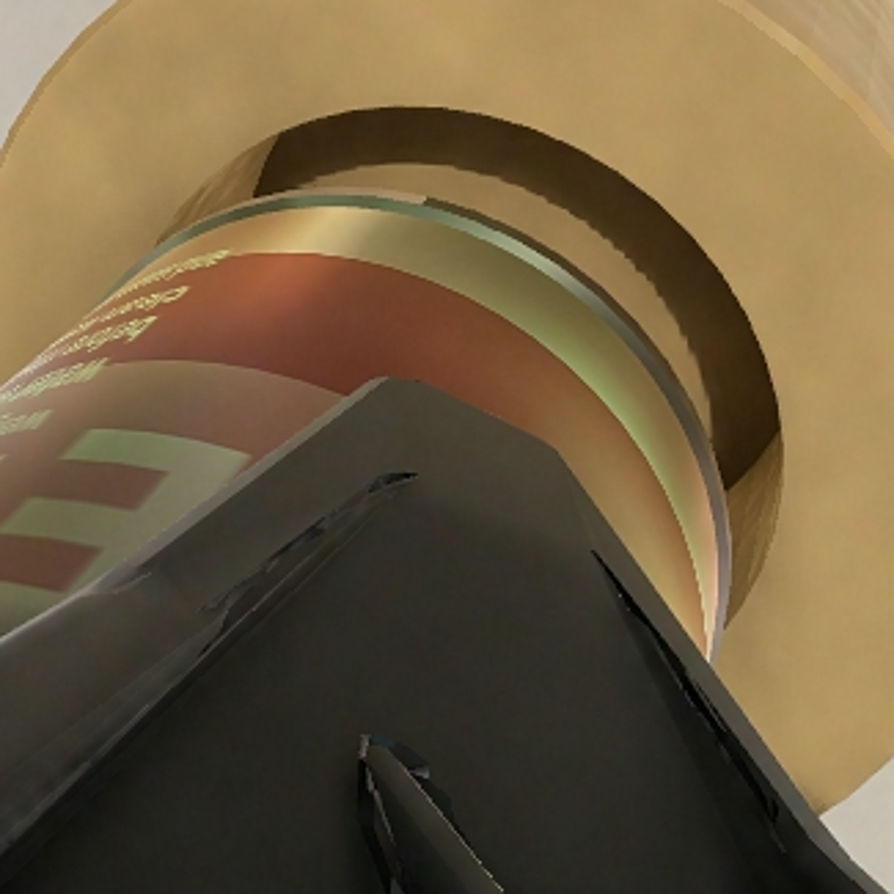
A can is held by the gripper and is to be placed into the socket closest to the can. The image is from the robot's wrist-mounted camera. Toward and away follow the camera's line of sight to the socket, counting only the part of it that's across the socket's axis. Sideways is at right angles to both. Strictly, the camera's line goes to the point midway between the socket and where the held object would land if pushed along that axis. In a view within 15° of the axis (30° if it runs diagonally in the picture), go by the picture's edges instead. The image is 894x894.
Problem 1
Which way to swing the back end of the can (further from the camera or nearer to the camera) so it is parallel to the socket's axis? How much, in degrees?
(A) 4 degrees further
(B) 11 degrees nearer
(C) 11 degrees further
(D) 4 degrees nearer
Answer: A

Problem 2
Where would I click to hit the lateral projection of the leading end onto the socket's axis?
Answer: (390, 501)

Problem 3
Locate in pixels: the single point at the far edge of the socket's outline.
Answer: (291, 666)

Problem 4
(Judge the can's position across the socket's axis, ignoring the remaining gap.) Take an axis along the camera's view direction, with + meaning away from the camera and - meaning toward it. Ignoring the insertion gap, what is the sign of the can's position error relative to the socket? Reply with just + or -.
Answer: +

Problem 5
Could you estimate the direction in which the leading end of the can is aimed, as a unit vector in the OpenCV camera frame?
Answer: [0.32, -0.22, 0.92]

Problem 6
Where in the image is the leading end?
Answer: (370, 522)

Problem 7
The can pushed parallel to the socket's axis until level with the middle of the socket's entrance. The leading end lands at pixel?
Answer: (413, 450)

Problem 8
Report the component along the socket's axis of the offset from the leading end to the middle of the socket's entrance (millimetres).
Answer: 13

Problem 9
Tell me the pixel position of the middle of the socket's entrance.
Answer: (431, 430)
